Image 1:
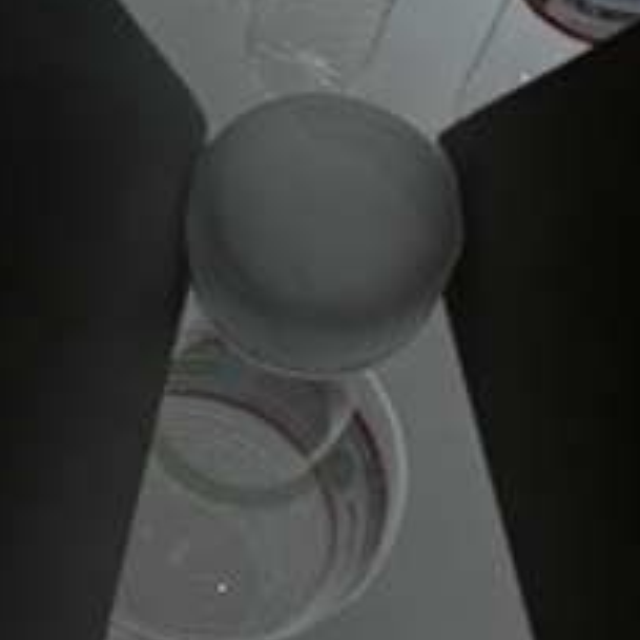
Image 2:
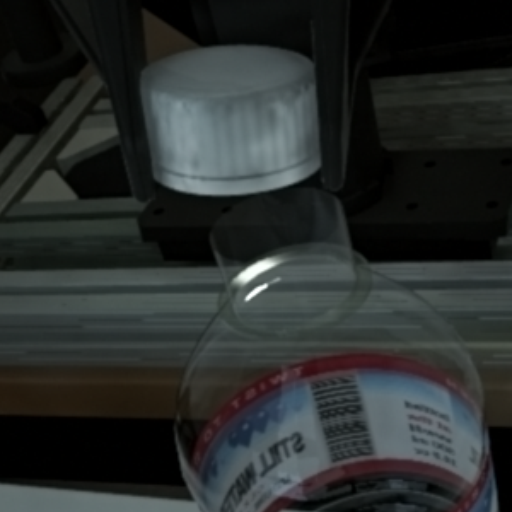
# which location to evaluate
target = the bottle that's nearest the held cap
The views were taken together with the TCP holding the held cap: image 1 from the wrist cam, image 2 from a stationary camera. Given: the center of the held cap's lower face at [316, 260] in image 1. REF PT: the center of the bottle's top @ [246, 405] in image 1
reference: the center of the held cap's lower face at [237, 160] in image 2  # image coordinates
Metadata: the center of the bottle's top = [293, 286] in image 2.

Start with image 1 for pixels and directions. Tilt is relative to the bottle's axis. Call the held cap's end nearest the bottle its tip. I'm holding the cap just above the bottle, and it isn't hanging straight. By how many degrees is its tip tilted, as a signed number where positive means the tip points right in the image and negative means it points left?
6.2°

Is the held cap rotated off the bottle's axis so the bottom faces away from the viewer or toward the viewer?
away

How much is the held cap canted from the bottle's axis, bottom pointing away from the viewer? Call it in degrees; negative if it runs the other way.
9.1

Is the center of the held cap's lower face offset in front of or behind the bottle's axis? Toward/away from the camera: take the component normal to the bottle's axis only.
behind

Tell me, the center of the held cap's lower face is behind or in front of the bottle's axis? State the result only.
behind
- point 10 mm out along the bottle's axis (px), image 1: [259, 379]
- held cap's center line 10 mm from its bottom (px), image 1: [323, 219]
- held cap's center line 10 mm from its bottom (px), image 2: [230, 97]
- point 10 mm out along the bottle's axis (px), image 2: [280, 239]
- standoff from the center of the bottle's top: 30 mm
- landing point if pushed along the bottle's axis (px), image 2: [281, 310]
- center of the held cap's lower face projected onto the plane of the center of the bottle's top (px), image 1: [267, 364]
